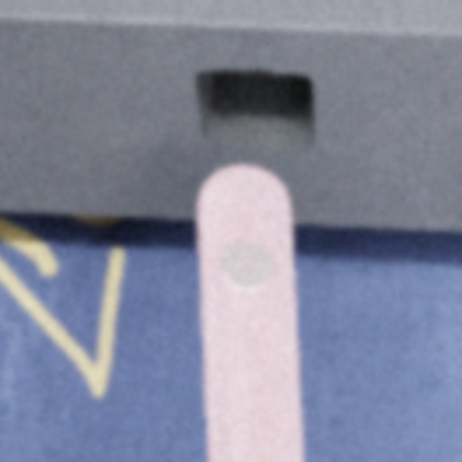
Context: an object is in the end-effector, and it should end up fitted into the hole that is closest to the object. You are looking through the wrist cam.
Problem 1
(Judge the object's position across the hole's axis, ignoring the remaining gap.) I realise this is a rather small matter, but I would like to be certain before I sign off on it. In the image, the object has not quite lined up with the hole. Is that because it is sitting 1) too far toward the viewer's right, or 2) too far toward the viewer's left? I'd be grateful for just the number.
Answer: 2
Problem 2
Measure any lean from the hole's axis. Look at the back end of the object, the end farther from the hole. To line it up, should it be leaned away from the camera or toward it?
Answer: Toward it
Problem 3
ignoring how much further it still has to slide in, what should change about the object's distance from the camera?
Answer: make it farther
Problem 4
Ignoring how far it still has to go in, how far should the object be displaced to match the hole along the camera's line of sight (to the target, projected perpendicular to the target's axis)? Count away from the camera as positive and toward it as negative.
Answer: +8 mm
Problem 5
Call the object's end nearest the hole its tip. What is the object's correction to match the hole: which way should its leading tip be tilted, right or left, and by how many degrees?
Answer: Right, 7 degrees
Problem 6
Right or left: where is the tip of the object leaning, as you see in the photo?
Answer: left
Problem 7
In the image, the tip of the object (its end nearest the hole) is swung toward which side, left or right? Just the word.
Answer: left
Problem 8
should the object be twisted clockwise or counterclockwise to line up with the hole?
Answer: counterclockwise
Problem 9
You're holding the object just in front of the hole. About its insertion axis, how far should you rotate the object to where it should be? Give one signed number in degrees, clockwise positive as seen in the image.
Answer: -6°
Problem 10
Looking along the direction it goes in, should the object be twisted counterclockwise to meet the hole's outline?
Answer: Yes.
